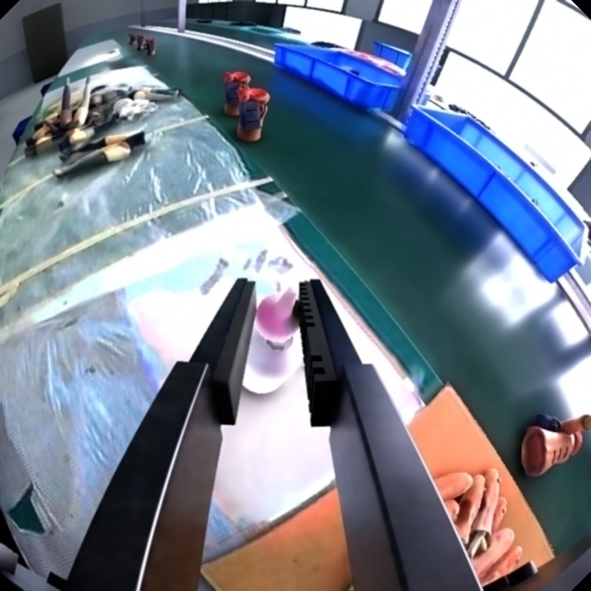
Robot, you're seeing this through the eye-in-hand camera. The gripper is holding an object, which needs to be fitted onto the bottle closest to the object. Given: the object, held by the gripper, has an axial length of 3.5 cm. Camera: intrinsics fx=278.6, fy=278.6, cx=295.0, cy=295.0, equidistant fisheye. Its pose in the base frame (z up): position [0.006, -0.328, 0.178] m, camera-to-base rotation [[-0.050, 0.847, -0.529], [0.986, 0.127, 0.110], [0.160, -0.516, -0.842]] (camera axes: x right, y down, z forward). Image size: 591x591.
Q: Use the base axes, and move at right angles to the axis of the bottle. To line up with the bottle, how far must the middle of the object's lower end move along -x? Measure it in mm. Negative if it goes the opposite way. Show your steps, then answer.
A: Move right ≈ 2.8 mm, along [0.15, 0.99, 0.00]
Move to the far side ≈ 7.6 mm, along [-0.99, 0.15, 0.00]
x: 2.8 × 0.15 + 7.6 × -0.99 = -7.1 mm
Final answer: 7.1
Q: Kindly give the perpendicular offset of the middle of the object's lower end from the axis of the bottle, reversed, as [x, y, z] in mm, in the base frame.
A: [-7.1, 3.9, 0.0]
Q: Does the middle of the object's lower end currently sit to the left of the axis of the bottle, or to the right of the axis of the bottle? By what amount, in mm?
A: Left, 2.8 mm
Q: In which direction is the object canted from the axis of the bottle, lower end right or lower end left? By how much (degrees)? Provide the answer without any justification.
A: Left, 4 degrees
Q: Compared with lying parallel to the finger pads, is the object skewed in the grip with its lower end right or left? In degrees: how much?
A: Left, 7 degrees
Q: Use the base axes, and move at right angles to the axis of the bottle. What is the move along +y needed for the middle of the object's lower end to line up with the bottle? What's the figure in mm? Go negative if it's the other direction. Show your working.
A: Move right ≈ 2.8 mm, along [0.15, 0.99, 0.00]
Move to the far side ≈ 7.6 mm, along [-0.99, 0.15, 0.00]
y: 2.8 × 0.99 + 7.6 × 0.15 = 3.9 mm
Final answer: 3.9
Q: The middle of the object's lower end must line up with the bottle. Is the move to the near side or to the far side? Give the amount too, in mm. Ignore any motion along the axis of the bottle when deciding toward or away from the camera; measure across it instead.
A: Far side, 7.6 mm
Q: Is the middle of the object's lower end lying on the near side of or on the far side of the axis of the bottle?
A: Near side
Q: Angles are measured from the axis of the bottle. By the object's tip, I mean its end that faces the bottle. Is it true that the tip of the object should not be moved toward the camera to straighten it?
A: No
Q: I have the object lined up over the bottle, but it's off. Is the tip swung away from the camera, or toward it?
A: Away from the camera.
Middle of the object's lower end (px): (276, 320)
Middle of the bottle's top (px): (279, 334)
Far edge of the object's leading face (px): (282, 300)
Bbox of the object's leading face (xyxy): [254, 299, 298, 342]
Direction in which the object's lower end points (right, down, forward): [-0.18, 0.32, 0.93]
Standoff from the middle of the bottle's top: 28.2 mm
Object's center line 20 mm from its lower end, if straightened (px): (283, 292)
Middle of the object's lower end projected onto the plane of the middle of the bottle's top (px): (270, 346)
